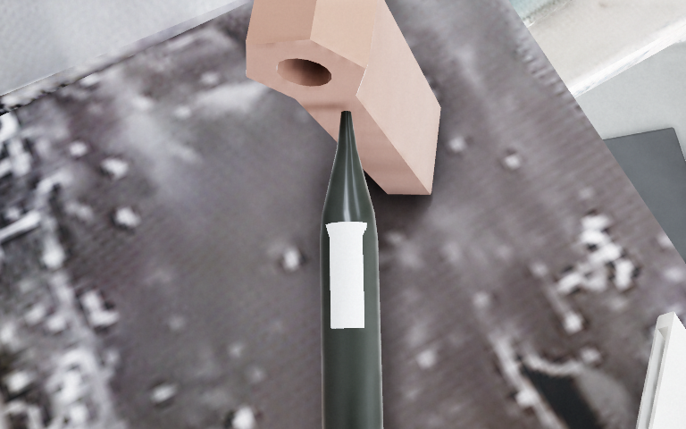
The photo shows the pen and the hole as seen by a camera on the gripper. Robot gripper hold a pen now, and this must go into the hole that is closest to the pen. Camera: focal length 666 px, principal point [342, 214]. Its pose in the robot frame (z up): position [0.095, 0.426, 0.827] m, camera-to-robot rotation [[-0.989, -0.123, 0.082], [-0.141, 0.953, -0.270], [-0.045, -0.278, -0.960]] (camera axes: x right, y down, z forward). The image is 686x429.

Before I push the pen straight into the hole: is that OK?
No. Tilt the pen's rear end 10 degrees left and 5 degrees closer to the camera, pivoting on its leading end. Move the pen 7 mm left and 8 mm closer to the camera. Then push it straight in.
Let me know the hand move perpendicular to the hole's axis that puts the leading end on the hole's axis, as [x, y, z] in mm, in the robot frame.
[6.0, 0.0, 8.8]
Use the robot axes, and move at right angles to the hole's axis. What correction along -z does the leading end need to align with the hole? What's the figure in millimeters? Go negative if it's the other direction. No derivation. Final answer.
-9
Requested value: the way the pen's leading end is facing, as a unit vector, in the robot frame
[0.15, -0.98, 0.10]
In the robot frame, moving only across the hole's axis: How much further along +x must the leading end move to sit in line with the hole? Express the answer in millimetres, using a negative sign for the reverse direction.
6
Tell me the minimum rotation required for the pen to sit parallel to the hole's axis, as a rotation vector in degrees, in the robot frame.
[6, 0, -9]
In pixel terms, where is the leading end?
[346, 112]
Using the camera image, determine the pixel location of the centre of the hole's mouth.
[303, 72]
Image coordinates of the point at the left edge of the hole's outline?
[275, 68]
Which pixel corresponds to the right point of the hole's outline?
[331, 77]
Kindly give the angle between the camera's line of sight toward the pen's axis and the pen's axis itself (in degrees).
71 degrees
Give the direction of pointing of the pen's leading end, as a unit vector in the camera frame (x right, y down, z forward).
[-0.02, -0.98, 0.18]
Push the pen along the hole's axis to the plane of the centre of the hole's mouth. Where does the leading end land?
[347, 104]
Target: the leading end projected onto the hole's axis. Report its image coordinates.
[302, 81]
